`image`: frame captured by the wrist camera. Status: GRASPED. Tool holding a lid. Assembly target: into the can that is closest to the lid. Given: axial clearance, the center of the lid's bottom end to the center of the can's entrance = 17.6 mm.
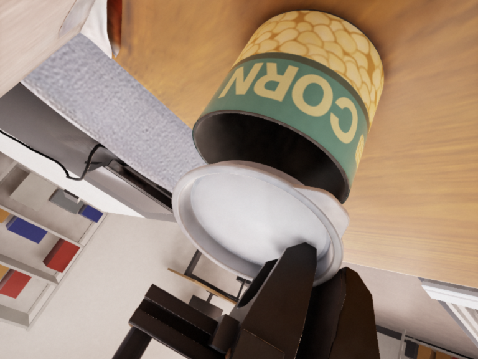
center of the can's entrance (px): [264, 170]
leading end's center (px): [256, 220]
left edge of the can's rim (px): [194, 138]
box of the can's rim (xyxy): [195, 113, 345, 211]
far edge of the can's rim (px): [253, 196]
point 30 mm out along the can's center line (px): [231, 238]
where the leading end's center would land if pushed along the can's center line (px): [273, 183]
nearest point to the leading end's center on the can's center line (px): [246, 208]

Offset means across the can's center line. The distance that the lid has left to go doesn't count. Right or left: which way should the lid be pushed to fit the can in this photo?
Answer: It should be pushed to the left.

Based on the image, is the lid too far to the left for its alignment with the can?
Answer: No

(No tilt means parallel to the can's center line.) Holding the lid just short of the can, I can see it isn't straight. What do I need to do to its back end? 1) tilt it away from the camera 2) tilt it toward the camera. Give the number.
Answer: 1

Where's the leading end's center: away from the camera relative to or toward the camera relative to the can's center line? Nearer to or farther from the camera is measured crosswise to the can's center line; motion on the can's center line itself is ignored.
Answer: away

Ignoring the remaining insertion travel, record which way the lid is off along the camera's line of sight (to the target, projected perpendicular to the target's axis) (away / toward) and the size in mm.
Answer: Away, 8.0 mm
